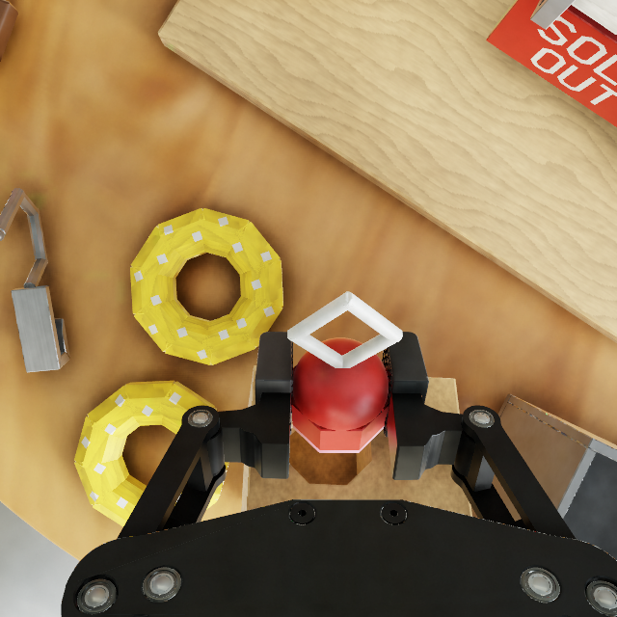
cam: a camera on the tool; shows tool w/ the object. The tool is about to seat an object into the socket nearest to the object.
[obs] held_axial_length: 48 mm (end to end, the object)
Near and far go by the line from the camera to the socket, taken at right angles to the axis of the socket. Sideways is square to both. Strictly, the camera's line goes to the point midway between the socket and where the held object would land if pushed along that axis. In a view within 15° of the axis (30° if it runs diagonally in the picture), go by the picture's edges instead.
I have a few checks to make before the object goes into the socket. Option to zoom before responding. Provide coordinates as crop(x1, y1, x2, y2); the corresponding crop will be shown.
crop(170, 190, 510, 530)
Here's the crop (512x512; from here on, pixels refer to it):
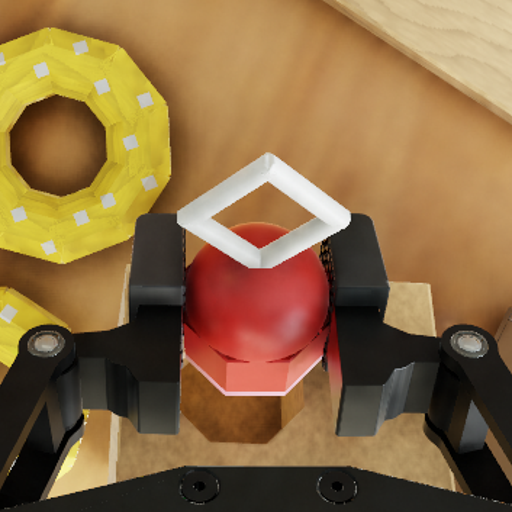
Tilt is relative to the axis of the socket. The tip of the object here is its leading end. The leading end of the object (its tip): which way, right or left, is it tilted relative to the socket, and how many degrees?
Right, 8°
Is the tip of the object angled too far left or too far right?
Too far right
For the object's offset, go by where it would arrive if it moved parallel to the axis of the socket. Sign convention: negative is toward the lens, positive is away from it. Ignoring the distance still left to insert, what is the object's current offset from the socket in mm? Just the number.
2.4
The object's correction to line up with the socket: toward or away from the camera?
Toward
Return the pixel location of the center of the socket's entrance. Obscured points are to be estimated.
(237, 377)
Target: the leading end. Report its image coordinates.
(253, 332)
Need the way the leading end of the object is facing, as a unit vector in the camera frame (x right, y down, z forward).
[0.00, 0.56, 0.83]
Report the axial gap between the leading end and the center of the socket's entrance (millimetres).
13.6
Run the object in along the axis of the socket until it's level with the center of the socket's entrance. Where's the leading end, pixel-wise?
(239, 364)
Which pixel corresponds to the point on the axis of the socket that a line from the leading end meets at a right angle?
(250, 345)
